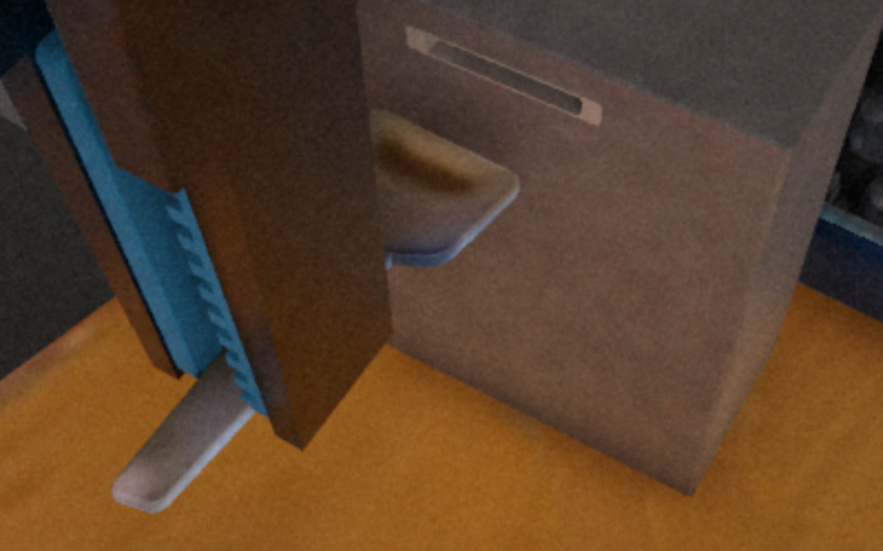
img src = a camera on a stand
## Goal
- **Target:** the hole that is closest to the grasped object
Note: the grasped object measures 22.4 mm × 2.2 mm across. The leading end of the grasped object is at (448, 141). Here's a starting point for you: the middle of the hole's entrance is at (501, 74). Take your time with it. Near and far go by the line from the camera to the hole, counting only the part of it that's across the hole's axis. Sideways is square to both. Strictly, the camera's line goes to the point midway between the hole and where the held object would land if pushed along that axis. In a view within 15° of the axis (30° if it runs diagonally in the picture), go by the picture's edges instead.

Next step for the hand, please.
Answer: Move the grasped object 1.5 mm toward the camera. Then slide it straight in.
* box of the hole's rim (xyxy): [424, 33, 582, 116]
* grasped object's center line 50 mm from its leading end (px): (189, 430)
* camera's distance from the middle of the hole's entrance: 16.9 cm
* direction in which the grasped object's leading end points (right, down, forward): [0.52, -0.65, 0.56]
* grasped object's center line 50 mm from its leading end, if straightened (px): (195, 439)
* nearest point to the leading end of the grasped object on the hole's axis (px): (450, 133)
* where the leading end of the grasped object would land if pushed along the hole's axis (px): (499, 82)
